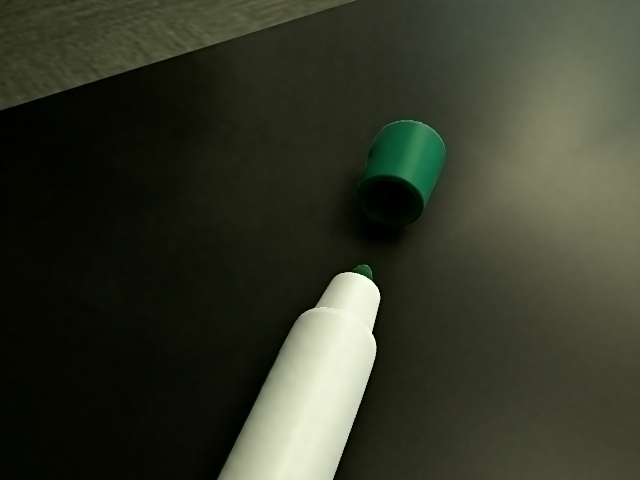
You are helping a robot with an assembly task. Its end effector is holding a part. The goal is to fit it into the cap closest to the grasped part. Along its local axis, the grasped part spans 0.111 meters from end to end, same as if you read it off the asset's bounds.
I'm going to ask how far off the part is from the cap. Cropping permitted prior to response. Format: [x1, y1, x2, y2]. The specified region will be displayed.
[220, 170, 510, 460]
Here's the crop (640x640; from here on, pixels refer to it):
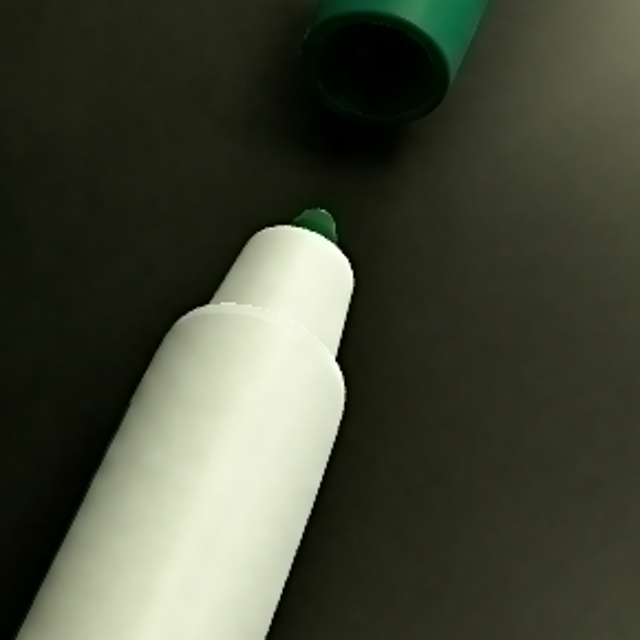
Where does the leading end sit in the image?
[319, 219]
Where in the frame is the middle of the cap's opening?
[373, 71]
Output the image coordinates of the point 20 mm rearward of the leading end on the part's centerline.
[258, 363]
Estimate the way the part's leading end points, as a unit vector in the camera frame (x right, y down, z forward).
[0.32, -0.62, 0.72]
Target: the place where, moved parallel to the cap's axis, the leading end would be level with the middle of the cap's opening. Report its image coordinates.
[375, 82]
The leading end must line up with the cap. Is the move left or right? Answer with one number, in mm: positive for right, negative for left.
-0.7
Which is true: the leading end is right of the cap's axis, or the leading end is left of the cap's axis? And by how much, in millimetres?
0.7 mm right
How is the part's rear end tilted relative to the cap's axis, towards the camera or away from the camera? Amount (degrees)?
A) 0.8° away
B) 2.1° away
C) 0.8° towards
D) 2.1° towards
D
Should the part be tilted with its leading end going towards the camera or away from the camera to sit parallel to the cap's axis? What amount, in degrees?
2.1° towards
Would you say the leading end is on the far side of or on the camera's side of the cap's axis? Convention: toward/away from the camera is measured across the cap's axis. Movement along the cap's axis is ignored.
far side
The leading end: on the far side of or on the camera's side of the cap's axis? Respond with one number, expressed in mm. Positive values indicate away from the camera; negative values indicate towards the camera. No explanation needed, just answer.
1.4
